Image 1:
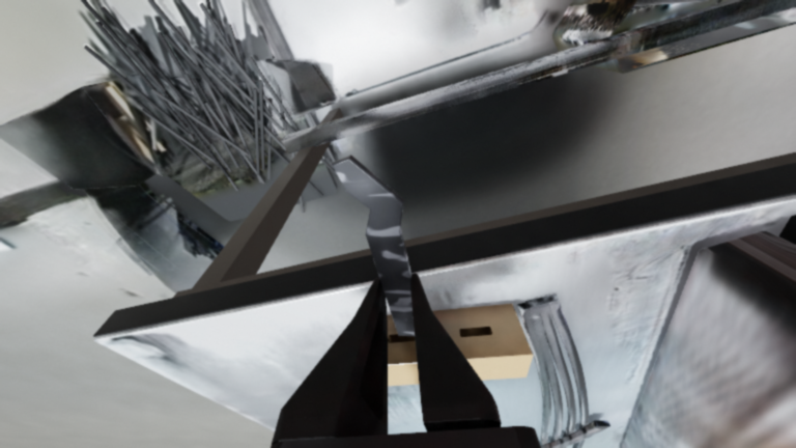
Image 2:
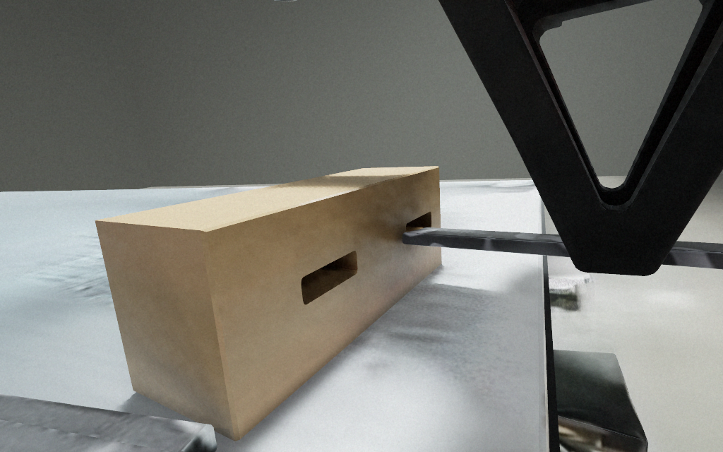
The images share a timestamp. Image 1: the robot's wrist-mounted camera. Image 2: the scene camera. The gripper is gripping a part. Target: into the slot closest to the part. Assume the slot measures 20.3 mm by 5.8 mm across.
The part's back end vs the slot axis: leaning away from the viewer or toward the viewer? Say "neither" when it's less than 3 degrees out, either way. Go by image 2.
neither
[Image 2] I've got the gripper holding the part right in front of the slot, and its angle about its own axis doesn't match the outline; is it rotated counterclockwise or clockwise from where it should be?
It's rotated 8° clockwise from where it should be.
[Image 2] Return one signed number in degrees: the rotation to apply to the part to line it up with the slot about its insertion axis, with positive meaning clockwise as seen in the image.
-8
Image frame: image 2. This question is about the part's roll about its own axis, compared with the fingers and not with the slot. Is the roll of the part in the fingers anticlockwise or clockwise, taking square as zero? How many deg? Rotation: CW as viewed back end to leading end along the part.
Clockwise, 9 degrees
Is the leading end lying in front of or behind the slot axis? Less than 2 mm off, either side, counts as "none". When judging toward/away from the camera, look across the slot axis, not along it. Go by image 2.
In front
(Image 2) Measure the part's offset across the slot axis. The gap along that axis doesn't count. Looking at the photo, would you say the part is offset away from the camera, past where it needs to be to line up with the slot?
No
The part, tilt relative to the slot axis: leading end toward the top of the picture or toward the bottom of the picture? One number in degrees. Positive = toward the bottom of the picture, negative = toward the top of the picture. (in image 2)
0
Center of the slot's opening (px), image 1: x=403, y=337
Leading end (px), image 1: x=411, y=334
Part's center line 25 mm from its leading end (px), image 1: x=405, y=312
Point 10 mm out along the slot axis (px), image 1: x=400, y=329
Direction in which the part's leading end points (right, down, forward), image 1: [0.18, 0.78, 0.60]
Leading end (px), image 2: x=414, y=235
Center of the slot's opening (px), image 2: x=419, y=225
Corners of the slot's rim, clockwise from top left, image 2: x=405, y=224, x=431, y=210, x=431, y=227, x=406, y=243
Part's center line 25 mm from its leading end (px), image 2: x=500, y=240
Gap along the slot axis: 1 mm
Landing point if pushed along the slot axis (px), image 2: x=412, y=235
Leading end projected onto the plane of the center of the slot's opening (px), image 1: x=411, y=334
